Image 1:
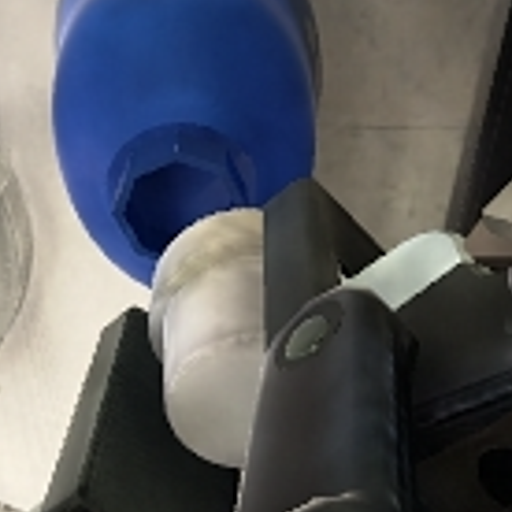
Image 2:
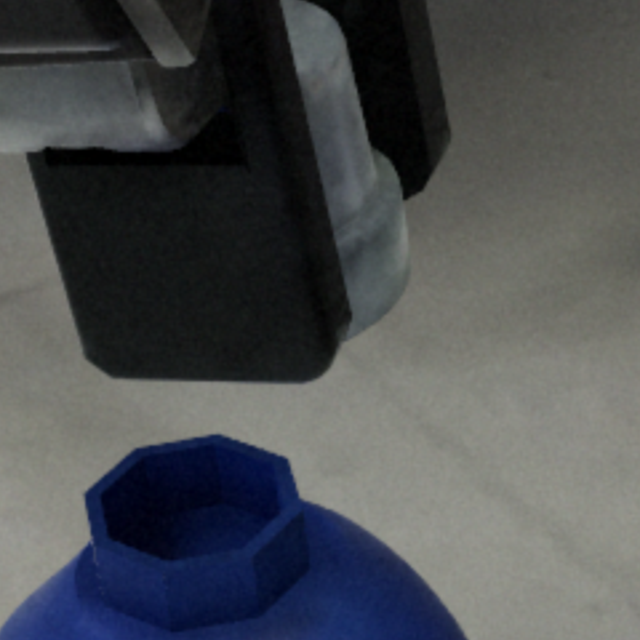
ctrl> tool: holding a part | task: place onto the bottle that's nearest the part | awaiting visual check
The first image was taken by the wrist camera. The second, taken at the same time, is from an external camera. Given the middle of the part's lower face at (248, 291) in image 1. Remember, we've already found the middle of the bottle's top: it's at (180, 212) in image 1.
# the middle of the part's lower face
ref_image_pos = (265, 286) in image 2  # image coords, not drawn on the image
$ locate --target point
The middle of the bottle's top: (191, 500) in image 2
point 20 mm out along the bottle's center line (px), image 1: (174, 289)
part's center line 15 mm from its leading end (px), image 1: (251, 362)
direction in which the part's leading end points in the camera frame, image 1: [-0.04, -0.54, 0.84]
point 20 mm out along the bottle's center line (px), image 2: (160, 312)
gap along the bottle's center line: 19.1 mm
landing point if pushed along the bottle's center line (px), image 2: (290, 466)
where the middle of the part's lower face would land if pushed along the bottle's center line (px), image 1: (244, 218)
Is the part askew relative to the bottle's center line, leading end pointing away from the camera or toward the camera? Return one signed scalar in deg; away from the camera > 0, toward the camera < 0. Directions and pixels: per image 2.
-1
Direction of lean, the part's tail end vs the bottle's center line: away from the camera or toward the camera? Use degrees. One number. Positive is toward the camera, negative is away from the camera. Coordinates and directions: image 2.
-1
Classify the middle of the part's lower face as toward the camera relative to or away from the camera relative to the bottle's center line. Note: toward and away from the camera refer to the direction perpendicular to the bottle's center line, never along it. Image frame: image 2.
away
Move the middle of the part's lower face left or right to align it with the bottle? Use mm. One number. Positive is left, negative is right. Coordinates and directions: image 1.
9.4
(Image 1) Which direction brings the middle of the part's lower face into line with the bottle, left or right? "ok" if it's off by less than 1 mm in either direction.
left
